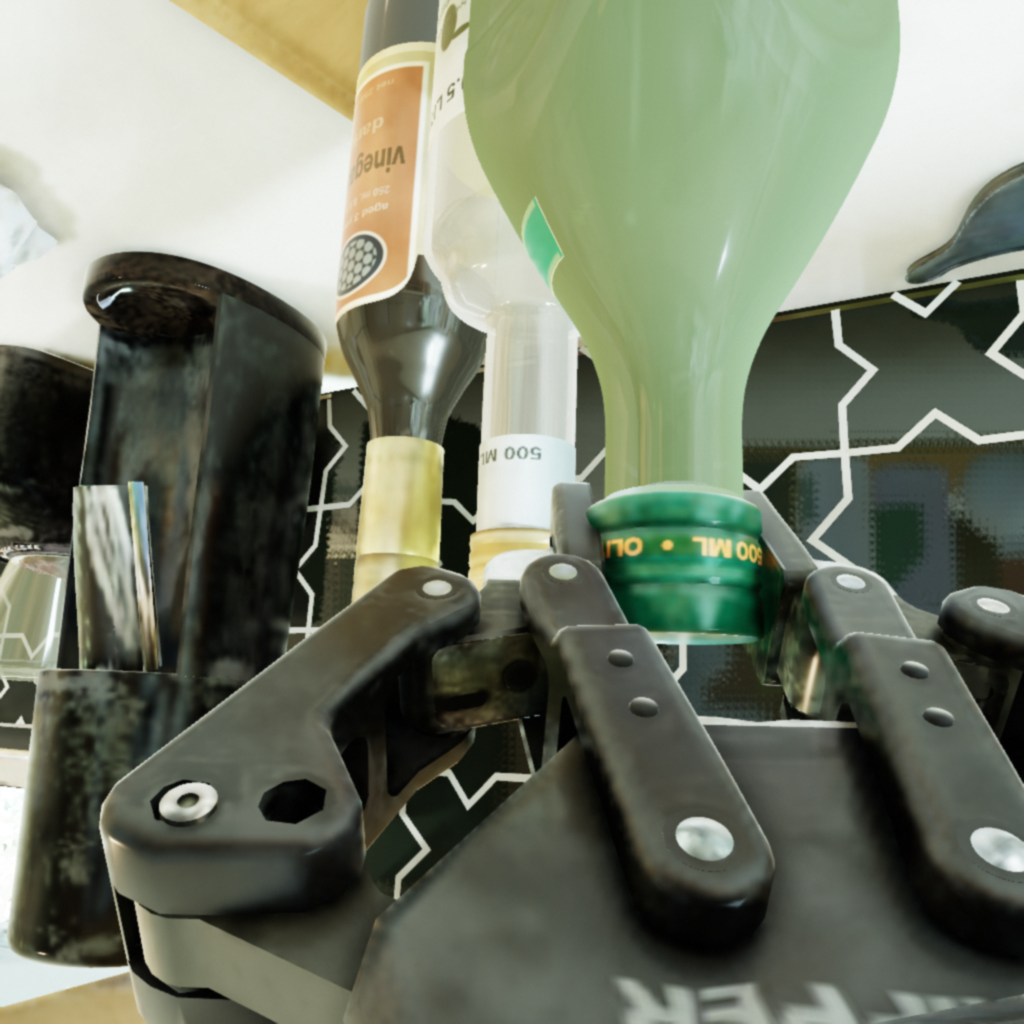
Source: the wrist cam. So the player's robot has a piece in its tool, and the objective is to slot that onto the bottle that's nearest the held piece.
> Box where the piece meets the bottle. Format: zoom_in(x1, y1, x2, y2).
zoom_in(510, 420, 780, 690)
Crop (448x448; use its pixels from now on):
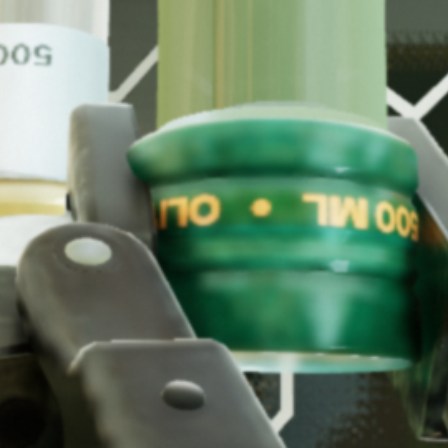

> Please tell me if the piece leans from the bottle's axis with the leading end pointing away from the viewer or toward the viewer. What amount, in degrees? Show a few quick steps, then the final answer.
Leading end at (268, 148)
20 mm back along its center line: (269, 333)
If it were straight, that would be at (269, 332)
The difference has a component of 0.7 px away from the viewer
At about 1.13 px/mm, that's 0.7 / 1.13 = 0.6 mm
Its rear end leans asin(0.6 / 20) = 2° that way, so its leading end points toward the viewer
Answer: toward, 2 degrees

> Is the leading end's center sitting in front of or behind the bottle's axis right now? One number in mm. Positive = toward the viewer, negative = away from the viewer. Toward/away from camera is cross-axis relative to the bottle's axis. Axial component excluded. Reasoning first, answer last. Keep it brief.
Leading end at (268, 148), bottle at (270, 136)
Gap along the axis ≈ 2.3 mm
Pushed straight on, it lands at (268, 127)
Its miss has a component of 8.9 px toward the viewer
Scale that way ≈ 2.31 px/mm
Offset = 8.9 / 2.31 = 3.9 mm
Answer: 3.9

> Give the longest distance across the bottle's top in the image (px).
232 px

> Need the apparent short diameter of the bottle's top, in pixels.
58 px

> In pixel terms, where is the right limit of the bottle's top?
(388, 136)

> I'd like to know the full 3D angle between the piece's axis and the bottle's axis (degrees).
2 degrees
